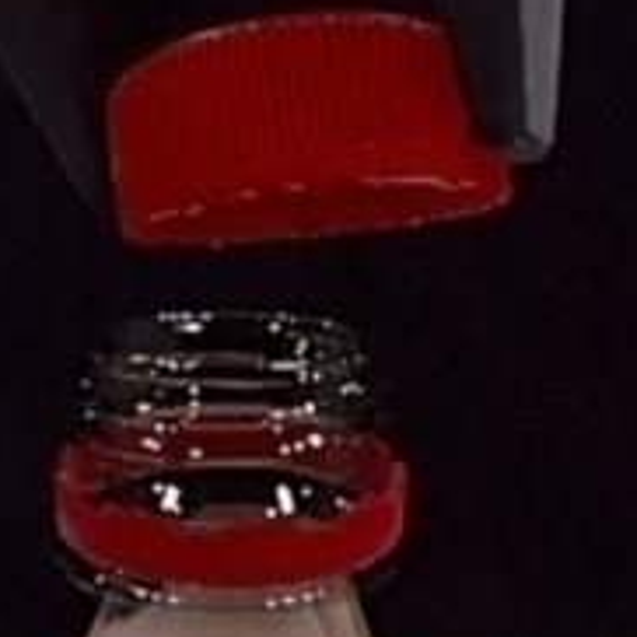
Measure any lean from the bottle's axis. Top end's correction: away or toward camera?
toward
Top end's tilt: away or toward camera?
away
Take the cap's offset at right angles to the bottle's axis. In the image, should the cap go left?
Yes
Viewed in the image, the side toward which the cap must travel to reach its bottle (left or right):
Left
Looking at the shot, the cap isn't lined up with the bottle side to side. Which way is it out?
Right
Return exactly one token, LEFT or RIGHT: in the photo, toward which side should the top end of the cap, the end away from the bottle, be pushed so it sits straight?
RIGHT
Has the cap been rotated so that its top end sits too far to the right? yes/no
no
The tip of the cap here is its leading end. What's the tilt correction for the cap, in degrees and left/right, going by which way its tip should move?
8.0° left
